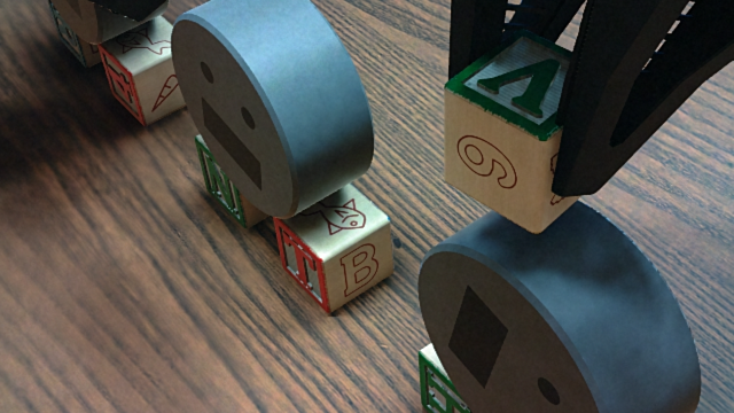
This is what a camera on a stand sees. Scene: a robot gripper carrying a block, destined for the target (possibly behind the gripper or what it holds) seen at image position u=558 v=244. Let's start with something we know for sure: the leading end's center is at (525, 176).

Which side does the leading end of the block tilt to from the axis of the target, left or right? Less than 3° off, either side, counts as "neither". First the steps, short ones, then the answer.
Leading end at (525, 176)
30 mm back along its center line: (532, 79)
If it were straight, that would be at (529, 80)
The difference has a component of 2.8 px right
At about 4.48 px/mm, that's 2.8 / 4.48 = 0.6 mm
Its upper end leans asin(0.6 / 30) = 1° that way, so its leading end points left
Answer: neither

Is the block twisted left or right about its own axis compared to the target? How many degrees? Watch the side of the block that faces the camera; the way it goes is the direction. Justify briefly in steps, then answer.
Across its leading end, its midline runs from (478, 150) to (574, 204)
Matched to the target, that would run from (485, 146) to (568, 208)
So it's rolled about 9° right
Answer: 9° right

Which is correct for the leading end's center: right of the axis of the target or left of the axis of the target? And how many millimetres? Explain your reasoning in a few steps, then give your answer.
Leading end at (525, 176), target at (558, 244)
Gap along the axis ≈ 12.6 mm
Pushed straight on, it lands at (524, 212)
Its miss has a component of 36.1 px left
Scale that way ≈ 4.07 px/mm
Offset = 36.1 / 4.07 = 8.9 mm
Answer: 8.9 mm left

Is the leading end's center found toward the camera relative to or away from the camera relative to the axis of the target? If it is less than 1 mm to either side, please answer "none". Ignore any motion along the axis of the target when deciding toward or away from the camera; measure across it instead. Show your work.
Leading end at (525, 176), target at (558, 244)
Gap along the axis ≈ 12.6 mm
Pushed straight on, it lands at (524, 212)
Its miss has a component of 30.0 px away from the camera
Scale that way ≈ 2.93 px/mm
Offset = 30.0 / 2.93 = 10.2 mm
Answer: away

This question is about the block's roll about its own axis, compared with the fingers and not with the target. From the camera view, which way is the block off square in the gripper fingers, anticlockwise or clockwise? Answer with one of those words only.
anticlockwise

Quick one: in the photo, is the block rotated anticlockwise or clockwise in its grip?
It's rotated anticlockwise in its grip.

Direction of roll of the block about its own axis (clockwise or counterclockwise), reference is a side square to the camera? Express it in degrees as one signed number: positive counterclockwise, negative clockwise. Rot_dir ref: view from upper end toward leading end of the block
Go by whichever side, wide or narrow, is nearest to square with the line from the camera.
-35
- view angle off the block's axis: 47°
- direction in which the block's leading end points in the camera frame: [0.05, 0.71, 0.70]
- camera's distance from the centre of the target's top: 28.0 cm
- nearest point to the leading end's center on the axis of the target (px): (561, 208)
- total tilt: 2°
